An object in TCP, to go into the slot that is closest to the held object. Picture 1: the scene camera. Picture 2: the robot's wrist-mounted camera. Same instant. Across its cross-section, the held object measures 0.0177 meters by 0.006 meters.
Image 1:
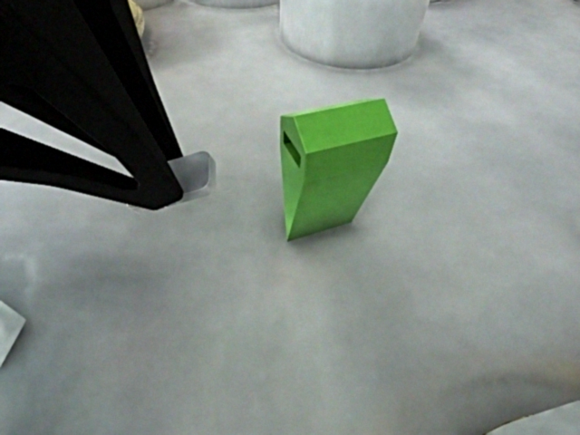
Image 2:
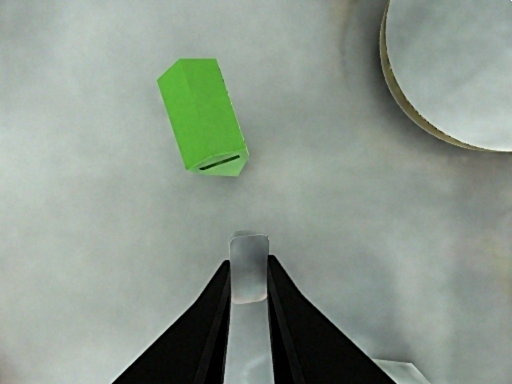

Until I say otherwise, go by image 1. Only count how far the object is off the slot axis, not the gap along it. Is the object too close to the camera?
Yes.
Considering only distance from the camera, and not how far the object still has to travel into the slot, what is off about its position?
It is too close to the camera
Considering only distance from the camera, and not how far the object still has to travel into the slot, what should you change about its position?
Move it farther from the camera
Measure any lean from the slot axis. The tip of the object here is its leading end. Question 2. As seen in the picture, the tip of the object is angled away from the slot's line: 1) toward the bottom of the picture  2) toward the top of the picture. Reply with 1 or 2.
2
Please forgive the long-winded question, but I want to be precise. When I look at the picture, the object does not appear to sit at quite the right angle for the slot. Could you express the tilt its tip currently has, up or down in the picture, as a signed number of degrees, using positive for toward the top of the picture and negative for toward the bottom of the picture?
+3°
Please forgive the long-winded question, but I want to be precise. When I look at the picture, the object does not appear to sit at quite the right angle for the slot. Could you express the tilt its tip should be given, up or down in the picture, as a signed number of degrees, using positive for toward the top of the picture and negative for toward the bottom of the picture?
-3°
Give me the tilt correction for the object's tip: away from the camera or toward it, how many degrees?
Away from the camera, 28°
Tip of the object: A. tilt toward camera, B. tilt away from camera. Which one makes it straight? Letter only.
B
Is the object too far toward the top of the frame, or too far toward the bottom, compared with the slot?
Too far toward the bottom
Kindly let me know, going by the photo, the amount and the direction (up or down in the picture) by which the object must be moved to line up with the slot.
Up, 1.4 mm
